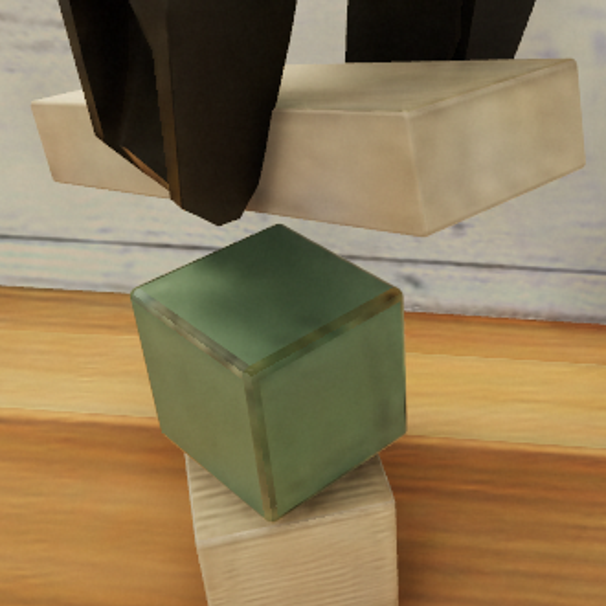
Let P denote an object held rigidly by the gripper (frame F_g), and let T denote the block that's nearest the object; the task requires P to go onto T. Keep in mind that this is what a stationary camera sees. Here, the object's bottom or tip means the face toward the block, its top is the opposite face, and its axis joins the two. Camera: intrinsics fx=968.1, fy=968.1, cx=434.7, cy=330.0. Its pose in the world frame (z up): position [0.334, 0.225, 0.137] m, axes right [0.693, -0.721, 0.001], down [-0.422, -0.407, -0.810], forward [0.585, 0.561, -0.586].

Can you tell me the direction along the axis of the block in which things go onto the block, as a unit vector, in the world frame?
[0.00, 0.00, -1.00]

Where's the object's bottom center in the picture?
[280, 176]

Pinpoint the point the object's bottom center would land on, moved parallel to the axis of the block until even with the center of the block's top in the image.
[288, 249]

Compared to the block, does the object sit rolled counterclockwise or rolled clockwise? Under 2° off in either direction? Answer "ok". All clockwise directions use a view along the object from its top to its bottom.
ok

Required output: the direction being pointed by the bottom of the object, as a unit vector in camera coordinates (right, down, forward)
[0.14, 0.92, 0.38]

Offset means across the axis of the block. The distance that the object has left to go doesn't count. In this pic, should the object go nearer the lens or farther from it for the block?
Nearer

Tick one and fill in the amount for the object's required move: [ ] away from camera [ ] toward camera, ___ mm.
Toward camera, 10.3 mm

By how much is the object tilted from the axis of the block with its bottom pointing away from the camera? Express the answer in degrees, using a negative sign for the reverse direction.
-15

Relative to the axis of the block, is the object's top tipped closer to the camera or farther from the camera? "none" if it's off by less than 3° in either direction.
Farther

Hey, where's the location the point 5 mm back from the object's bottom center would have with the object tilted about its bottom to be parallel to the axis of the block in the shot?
[277, 145]

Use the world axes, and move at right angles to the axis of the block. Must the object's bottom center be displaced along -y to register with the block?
Yes

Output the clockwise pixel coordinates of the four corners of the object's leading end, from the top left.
[52, 182], [198, 140], [588, 168], [426, 239]

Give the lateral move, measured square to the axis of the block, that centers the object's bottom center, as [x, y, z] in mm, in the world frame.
[-9.1, -6.1, 0.0]

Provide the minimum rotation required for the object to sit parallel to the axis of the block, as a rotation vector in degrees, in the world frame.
[15, -4, 0]

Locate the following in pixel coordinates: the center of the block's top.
[266, 287]

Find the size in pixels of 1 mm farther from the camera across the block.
3.7

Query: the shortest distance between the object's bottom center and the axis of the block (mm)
11.0
